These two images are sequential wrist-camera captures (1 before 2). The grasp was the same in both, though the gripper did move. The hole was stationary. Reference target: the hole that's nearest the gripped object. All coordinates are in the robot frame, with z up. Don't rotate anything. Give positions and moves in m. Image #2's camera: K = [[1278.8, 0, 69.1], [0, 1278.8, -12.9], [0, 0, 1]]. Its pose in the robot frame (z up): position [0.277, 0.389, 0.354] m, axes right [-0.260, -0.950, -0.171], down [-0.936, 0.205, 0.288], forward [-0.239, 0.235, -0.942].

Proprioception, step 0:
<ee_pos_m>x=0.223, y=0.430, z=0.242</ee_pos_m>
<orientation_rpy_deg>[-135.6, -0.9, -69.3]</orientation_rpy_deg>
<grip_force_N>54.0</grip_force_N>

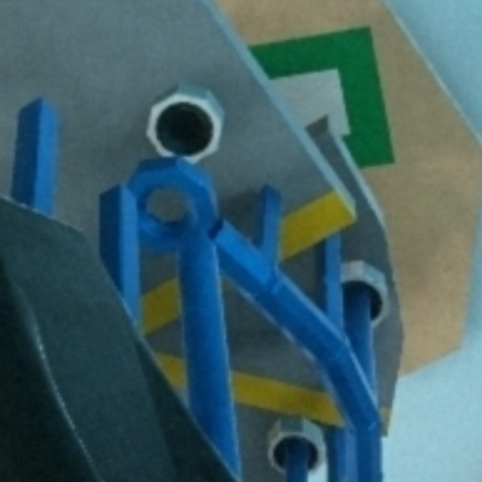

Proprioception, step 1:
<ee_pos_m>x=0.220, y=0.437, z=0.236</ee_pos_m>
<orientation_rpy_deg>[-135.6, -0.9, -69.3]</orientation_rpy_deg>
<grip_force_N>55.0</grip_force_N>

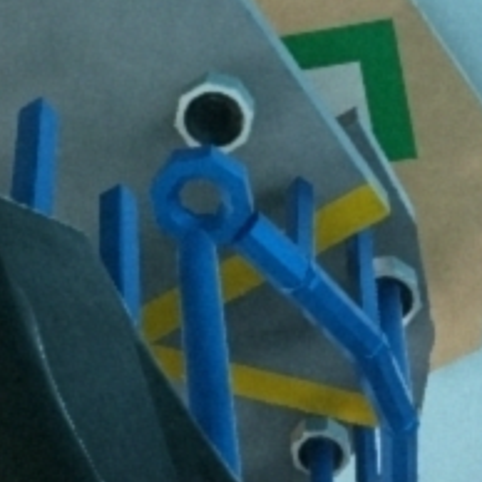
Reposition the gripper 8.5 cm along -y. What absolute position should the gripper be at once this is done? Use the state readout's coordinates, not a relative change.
x=0.220, y=0.352, z=0.236

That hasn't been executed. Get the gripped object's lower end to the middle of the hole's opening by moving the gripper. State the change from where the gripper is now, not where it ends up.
x=-0.002, y=0.001, z=-0.014

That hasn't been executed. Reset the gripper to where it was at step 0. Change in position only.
x=0.003, y=-0.007, z=0.006
